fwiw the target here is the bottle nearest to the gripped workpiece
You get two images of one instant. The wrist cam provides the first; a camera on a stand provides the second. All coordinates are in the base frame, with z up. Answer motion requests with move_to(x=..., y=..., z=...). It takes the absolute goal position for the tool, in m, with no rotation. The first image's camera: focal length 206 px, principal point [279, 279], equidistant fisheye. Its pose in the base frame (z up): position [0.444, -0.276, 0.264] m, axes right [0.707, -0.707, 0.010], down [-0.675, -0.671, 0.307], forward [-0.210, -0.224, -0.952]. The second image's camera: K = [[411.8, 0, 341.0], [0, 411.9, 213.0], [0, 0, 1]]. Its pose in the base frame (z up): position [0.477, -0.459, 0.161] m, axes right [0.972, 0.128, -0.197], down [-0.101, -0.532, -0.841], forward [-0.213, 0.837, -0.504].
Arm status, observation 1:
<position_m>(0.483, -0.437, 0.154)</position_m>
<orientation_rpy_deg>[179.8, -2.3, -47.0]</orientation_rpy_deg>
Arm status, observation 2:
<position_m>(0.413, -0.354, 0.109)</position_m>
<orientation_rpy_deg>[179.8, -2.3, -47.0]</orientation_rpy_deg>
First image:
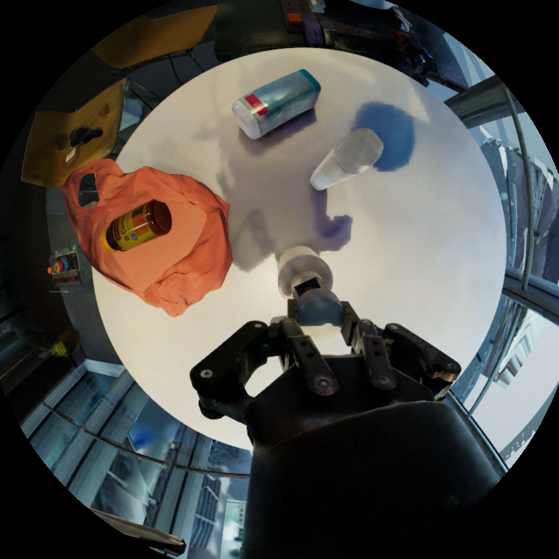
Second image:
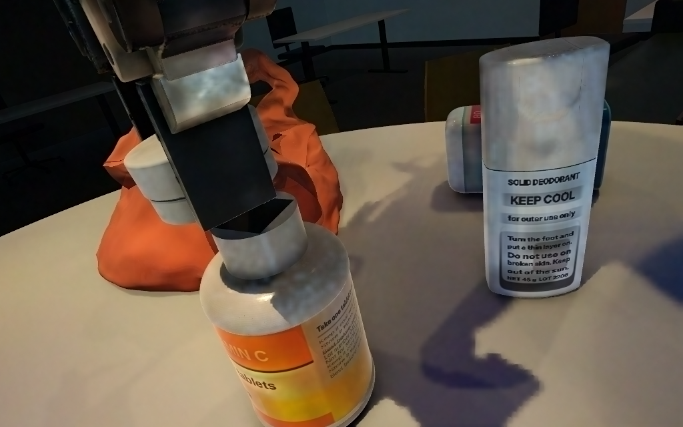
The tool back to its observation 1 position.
move_to(x=0.483, y=-0.437, z=0.154)
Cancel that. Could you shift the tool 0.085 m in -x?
move_to(x=0.328, y=-0.354, z=0.109)
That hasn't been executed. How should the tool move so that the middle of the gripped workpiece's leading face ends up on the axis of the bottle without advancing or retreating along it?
move_to(x=0.416, y=-0.344, z=0.109)
